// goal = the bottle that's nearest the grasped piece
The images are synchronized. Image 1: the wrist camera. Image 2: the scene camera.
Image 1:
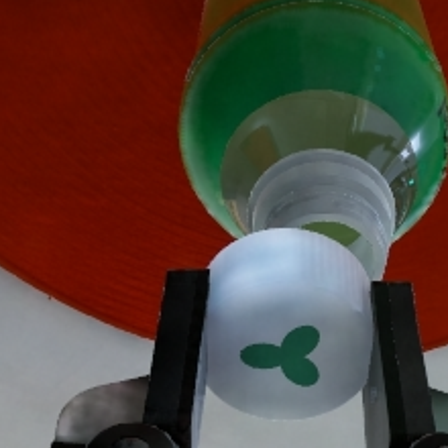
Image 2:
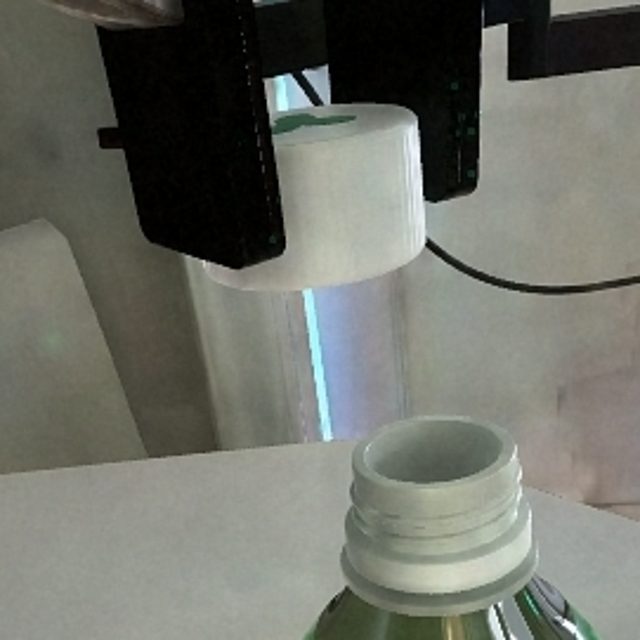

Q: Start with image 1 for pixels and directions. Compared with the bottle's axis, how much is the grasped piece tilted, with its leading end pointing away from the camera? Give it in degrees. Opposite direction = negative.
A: 0
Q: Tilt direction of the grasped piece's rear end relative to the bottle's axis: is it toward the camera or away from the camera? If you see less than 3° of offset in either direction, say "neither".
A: neither
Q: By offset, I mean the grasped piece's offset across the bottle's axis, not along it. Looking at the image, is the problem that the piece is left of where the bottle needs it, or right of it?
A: It's left of it.
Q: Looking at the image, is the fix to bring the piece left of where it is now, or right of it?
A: The fix is to bring it right.
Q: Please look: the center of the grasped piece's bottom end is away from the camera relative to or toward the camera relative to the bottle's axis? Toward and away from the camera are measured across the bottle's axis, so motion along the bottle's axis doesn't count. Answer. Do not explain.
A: Toward
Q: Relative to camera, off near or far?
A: Near
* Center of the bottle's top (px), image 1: x=324, y=265
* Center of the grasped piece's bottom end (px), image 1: x=286, y=299
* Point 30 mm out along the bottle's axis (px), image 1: x=329, y=357
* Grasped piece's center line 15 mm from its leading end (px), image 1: x=286, y=352
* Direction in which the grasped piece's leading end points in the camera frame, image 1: [-0.07, -0.61, 0.79]
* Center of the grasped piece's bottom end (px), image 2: x=315, y=257
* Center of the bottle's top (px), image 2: x=432, y=449
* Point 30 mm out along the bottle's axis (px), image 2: x=420, y=242
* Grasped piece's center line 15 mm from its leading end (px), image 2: x=299, y=134
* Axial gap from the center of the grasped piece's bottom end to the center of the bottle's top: 28.7 mm
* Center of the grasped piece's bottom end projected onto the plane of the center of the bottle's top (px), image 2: x=339, y=449
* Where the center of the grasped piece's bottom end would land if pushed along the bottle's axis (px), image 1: x=285, y=213
